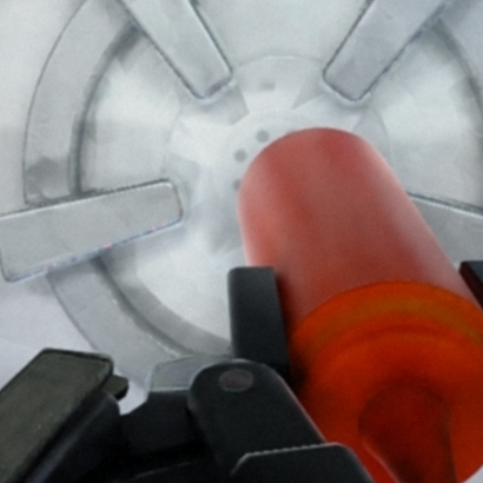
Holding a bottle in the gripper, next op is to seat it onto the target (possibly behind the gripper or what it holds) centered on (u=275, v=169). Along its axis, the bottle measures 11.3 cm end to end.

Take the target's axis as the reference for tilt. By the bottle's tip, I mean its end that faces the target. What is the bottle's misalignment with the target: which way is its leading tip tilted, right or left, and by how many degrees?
Left, 7 degrees
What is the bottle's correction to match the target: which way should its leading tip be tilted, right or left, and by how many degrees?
Right, 7 degrees
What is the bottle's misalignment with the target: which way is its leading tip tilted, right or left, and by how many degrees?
Left, 7 degrees
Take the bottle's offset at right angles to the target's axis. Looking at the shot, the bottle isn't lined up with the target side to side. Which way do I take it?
Left
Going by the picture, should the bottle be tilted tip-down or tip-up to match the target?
tip-down
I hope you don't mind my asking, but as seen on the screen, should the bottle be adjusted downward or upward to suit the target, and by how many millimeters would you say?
Upward, 7.0 mm
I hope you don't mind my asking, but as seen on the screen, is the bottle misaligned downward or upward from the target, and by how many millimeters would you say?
Downward, 7.0 mm
